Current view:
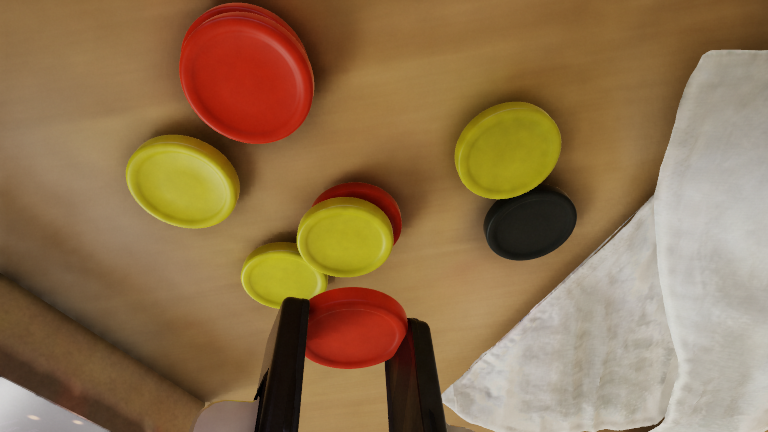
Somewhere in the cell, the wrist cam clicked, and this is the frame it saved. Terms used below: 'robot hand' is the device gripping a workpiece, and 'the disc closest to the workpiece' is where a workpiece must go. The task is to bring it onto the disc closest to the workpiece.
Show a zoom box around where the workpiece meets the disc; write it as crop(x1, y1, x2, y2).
crop(220, 180, 440, 400)
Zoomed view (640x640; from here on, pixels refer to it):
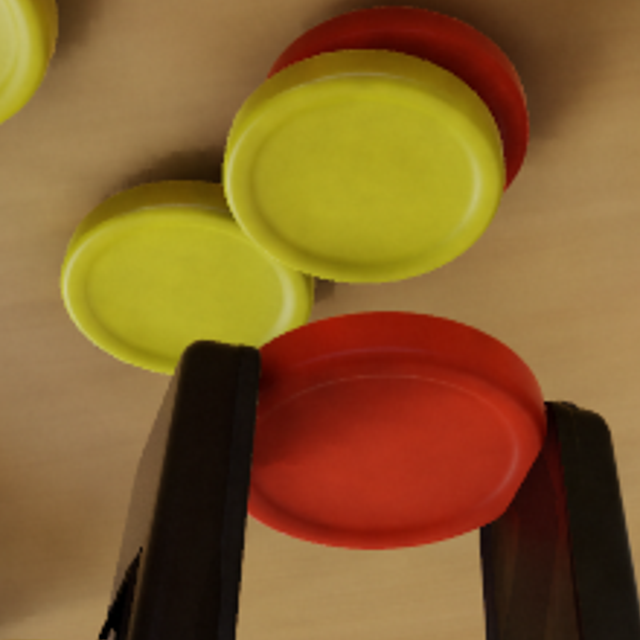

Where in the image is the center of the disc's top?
[365, 189]

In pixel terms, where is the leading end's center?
[382, 413]

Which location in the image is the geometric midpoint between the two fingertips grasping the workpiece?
[378, 434]

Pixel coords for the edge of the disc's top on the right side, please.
[506, 190]

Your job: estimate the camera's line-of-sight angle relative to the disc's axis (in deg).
42

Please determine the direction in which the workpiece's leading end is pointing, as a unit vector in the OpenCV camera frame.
[-0.07, -0.63, 0.77]

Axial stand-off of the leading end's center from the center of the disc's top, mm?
27 mm

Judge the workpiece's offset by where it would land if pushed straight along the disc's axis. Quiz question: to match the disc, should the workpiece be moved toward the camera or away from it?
Toward it
